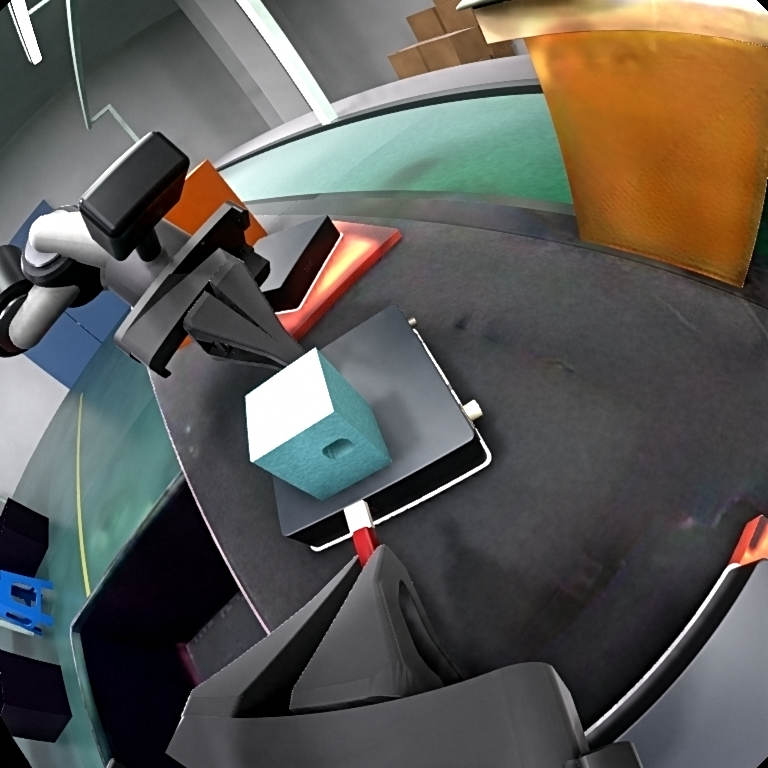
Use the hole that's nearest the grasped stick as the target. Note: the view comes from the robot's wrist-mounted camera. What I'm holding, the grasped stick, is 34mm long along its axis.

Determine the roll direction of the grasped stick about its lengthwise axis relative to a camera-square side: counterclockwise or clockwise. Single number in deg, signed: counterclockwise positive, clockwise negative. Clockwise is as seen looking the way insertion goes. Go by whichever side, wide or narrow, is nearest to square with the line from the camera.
24

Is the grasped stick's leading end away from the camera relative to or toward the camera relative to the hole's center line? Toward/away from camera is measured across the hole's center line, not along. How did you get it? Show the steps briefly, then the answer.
Leading end at (355, 505), hole at (338, 449)
Gap along the axis ≈ 23.5 mm
Pushed straight in, it lands at (340, 454)
Its miss has a component of 5.8 px away from the camera
Scale that way ≈ 1.47 px/mm
Offset = 5.8 / 1.47 = 3.9 mm
Final answer: away
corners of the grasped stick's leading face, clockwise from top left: (343, 508), (362, 499), (367, 502), (348, 511)
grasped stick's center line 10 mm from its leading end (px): (363, 530)
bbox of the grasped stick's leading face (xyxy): [343, 499, 367, 511]
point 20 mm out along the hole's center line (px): (351, 492)
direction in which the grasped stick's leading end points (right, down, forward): [-0.30, -0.71, 0.64]
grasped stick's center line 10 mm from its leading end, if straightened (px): (363, 529)
